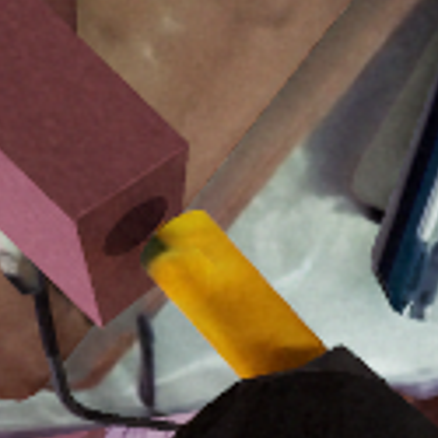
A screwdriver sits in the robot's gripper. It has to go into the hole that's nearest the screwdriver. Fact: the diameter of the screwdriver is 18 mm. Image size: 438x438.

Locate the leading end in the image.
(160, 223)
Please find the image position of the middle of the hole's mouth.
(136, 227)
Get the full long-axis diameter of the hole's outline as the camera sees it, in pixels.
82 px
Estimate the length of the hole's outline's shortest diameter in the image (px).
32 px
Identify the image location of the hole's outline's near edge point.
(123, 215)
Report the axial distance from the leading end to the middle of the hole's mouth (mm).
6 mm
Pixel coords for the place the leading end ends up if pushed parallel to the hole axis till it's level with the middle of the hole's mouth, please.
(140, 204)
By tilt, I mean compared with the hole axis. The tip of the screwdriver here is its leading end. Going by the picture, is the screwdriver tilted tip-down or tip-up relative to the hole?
tip-up
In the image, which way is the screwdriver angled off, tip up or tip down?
Tip up
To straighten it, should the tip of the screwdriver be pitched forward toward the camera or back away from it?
The tip should be pitched forward toward the camera.
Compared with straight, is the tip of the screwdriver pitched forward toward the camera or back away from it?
The tip is pitched back away from the camera.
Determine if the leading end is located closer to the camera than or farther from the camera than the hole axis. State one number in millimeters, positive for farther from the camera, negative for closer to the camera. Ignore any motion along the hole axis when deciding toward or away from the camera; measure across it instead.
-8
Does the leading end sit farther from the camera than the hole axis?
No
